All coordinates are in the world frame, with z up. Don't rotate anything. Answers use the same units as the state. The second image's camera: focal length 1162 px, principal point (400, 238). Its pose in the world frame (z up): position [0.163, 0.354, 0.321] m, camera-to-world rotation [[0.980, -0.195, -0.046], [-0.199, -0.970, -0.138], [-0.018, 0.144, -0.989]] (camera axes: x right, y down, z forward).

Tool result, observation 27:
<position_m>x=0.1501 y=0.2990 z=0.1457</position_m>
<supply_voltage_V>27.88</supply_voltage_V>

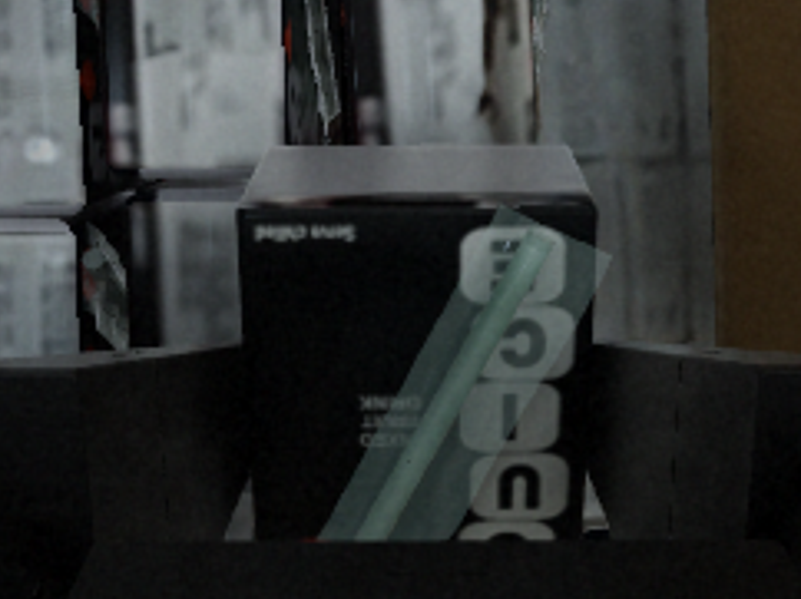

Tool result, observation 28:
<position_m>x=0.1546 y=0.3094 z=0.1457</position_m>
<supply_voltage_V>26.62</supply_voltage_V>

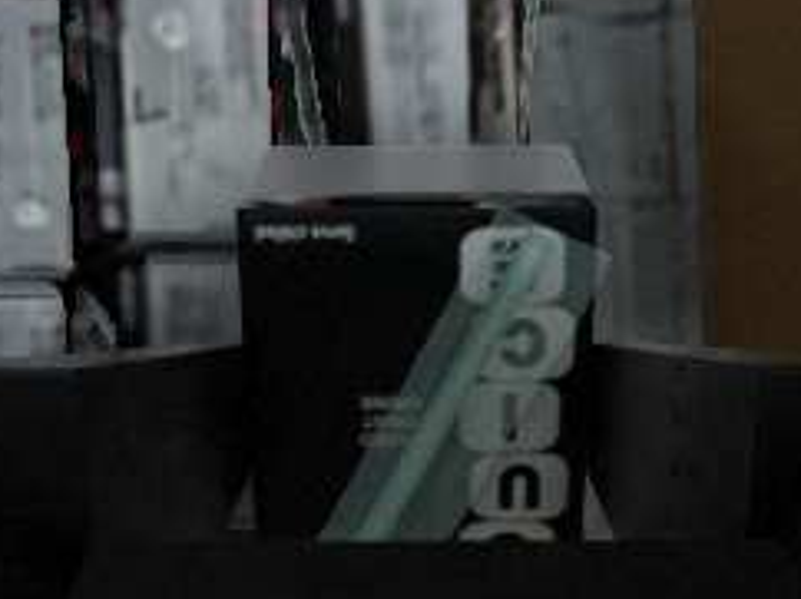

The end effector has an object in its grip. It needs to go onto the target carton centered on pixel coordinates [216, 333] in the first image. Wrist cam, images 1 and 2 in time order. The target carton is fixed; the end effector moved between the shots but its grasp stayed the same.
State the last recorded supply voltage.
26.62 V
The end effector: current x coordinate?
0.1546 m
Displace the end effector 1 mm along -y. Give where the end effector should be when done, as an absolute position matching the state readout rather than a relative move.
x=0.1546 y=0.3084 z=0.1457
